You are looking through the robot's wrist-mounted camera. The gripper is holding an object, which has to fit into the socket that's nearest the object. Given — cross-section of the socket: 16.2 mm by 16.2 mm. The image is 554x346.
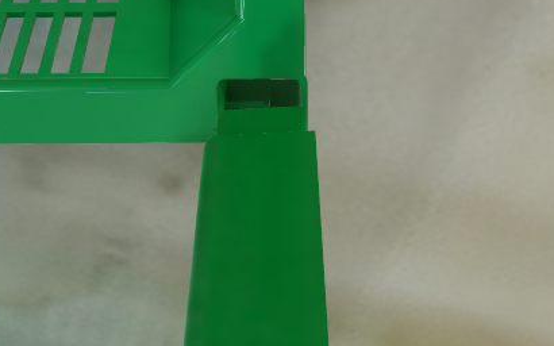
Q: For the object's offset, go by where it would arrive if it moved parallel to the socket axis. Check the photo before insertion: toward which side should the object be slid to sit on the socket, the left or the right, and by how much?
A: The left, 0.9 mm
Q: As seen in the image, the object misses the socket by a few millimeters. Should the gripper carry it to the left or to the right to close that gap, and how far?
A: To the left, 0.9 mm
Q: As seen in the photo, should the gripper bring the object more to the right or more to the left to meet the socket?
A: It should bring it more to the left.
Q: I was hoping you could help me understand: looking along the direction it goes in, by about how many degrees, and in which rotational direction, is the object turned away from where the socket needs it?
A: 3° counterclockwise
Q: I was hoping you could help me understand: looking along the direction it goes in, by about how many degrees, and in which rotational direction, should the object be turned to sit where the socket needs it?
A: 3° clockwise
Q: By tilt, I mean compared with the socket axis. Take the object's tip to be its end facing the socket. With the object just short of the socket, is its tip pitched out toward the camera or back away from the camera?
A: Back away from the camera
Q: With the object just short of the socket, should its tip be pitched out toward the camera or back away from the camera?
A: Out toward the camera
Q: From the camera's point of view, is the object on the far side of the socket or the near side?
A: The near side
